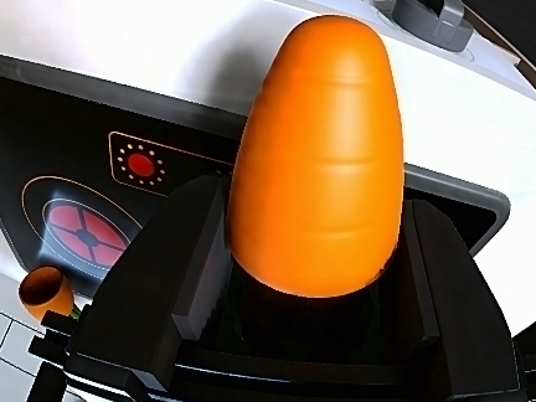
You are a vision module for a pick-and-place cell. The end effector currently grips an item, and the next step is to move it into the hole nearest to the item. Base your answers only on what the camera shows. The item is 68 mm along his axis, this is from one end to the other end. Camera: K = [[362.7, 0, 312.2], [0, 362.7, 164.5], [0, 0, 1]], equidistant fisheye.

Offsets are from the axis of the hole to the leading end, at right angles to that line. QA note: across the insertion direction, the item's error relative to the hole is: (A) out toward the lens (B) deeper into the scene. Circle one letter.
B

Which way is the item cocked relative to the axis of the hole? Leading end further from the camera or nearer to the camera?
nearer

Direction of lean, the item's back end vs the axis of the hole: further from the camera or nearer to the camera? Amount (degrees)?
7.1° further

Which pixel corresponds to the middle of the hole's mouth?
(302, 305)

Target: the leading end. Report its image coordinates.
(303, 290)

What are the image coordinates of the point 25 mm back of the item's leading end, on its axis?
(313, 219)

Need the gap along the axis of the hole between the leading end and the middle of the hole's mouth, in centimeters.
0.37

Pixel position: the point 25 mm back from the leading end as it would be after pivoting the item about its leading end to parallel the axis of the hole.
(304, 229)

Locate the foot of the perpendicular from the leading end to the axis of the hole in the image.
(303, 298)

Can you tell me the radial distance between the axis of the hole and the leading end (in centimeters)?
0.25

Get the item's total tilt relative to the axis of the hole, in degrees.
8.3
